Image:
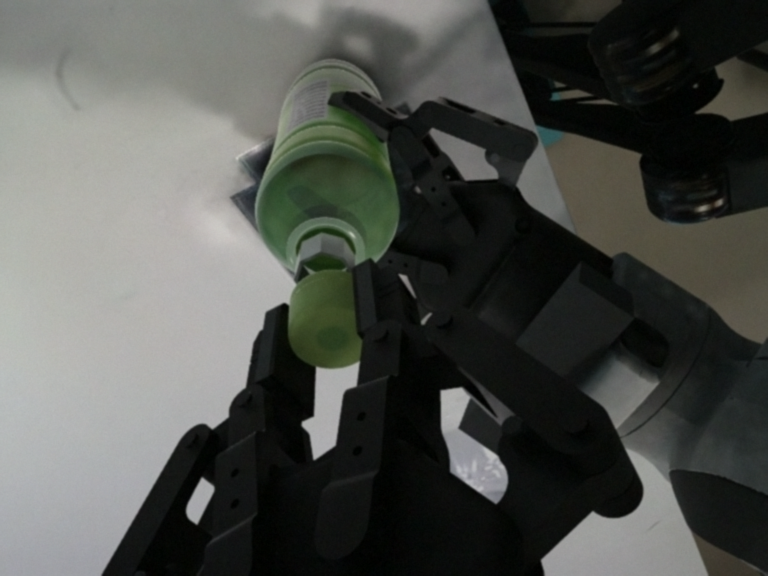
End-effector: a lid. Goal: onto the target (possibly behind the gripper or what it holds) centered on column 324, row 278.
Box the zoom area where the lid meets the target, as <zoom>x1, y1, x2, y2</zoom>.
<zoom>240, 190, 410, 360</zoom>
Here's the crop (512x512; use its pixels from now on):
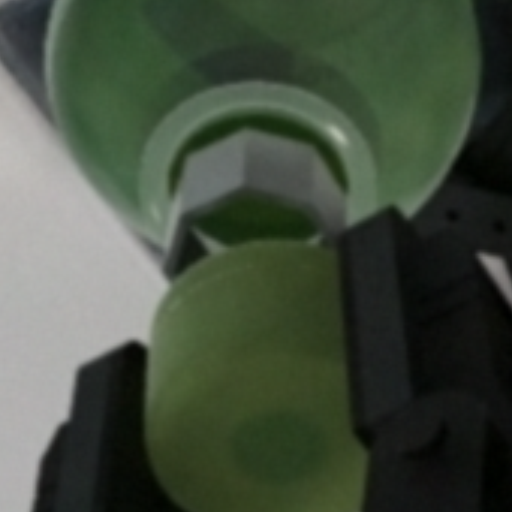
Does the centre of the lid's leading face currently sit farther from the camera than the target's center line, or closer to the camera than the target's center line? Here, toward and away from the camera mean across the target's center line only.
closer
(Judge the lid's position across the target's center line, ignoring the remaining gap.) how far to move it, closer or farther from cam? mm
farther, 7.3 mm
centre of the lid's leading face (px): (277, 344)
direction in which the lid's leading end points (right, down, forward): [-0.08, -0.59, 0.80]
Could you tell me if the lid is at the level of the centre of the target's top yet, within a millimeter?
no
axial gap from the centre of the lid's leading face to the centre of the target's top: 27.2 mm
